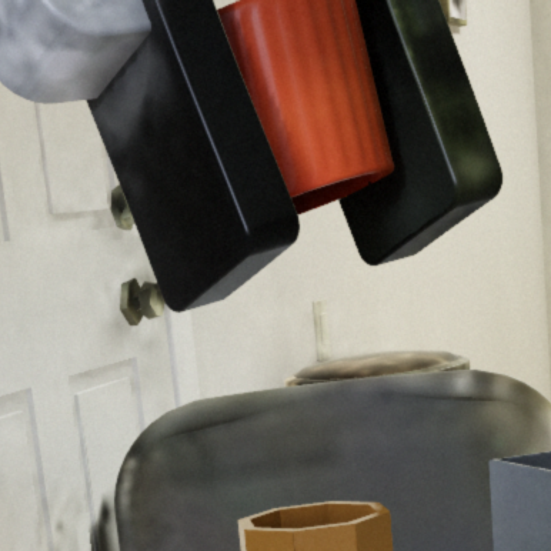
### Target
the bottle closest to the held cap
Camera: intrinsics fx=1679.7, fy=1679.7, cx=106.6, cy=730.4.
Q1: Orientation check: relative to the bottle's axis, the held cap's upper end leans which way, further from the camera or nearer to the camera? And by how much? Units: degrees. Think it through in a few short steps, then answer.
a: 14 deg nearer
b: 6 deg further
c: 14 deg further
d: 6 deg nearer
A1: If it were straight, the held cap would be seen about 90° from end-on
It's seen about 96° from end-on
Its upper end leans 96 - 90 = 6° further from the camera, so its leading end points nearer to the camera
So: b
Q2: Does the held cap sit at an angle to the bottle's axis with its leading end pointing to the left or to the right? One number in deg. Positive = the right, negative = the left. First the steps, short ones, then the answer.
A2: Leading end at (298, 205)
20 mm back along its center line: (246, 34)
If it were straight, that would be at (282, 21)
The difference has a component of 37.6 px to the left
At about 8.84 px/mm, that's 37.6 / 8.84 = 4.3 mm
Its upper end leans asin(4.3 / 20) = 12° that way, so its leading end points to the right
So: +12
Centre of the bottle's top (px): (312, 515)
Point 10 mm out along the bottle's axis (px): (305, 433)
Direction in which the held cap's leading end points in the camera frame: [0.32, 0.94, 0.15]
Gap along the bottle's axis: 36.2 mm
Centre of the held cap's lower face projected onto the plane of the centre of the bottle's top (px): (324, 511)
